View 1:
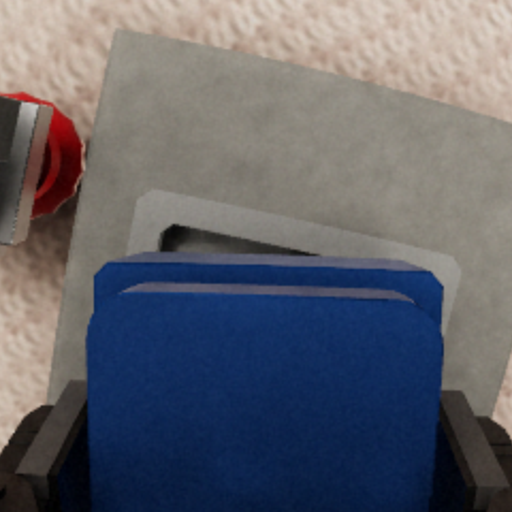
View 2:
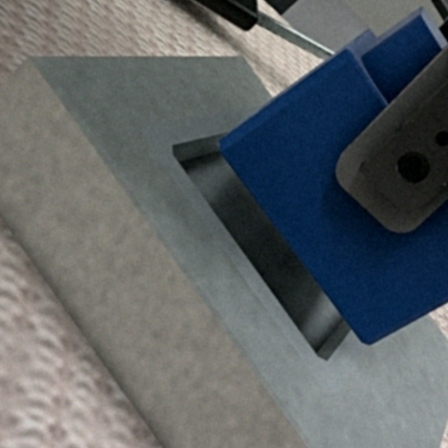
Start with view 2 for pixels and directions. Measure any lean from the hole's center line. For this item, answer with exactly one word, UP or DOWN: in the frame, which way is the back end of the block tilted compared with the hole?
DOWN

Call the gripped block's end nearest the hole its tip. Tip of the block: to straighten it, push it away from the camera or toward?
Away
